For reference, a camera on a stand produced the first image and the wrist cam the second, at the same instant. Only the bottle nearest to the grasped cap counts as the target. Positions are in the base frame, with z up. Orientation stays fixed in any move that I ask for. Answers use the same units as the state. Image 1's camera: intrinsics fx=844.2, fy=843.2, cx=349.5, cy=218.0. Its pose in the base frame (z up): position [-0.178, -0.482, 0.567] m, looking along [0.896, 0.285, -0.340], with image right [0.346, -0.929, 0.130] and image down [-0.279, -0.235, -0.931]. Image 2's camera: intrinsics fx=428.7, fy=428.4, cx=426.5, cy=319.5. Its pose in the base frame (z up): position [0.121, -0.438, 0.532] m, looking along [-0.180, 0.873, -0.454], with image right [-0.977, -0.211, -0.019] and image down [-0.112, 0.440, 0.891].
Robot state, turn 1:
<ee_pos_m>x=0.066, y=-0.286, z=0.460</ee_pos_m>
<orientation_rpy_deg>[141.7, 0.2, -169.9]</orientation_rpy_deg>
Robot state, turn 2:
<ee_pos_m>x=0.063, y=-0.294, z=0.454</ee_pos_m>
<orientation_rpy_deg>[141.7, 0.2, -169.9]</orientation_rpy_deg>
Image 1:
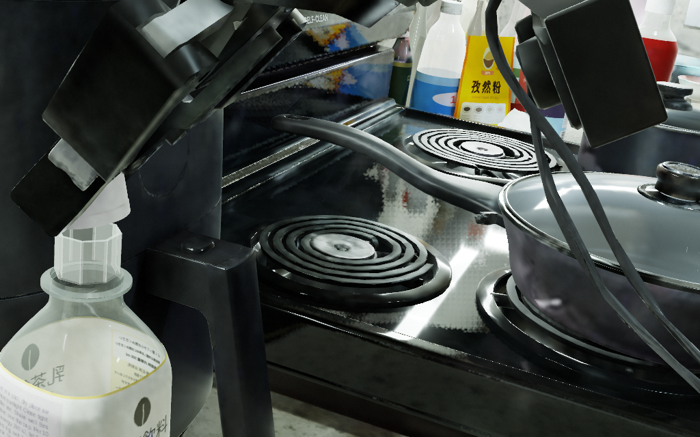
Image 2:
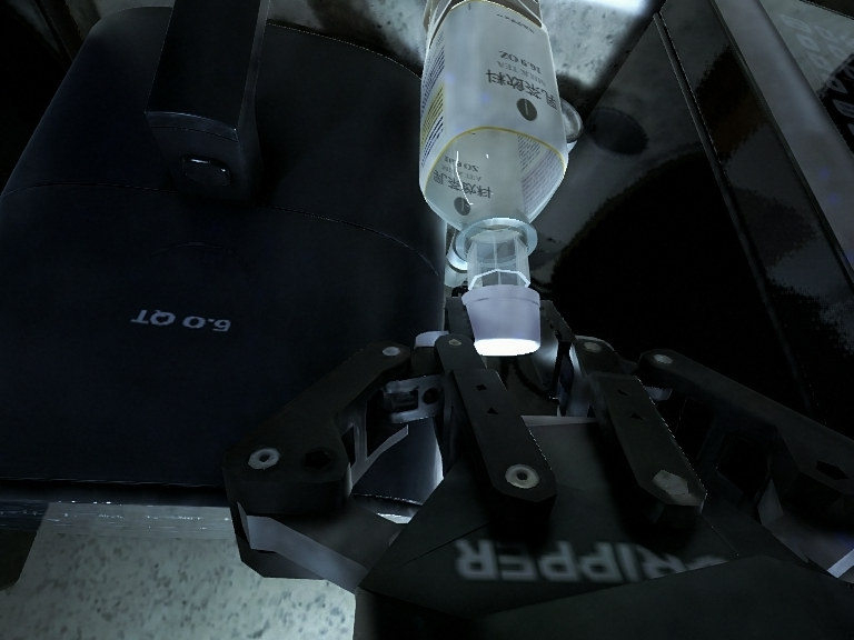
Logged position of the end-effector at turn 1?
x=0.066, y=-0.286, z=0.460
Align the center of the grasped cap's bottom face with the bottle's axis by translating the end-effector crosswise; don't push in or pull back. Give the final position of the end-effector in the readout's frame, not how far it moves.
x=0.063, y=-0.294, z=0.454
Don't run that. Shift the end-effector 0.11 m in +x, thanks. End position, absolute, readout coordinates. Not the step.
x=0.173, y=-0.294, z=0.454
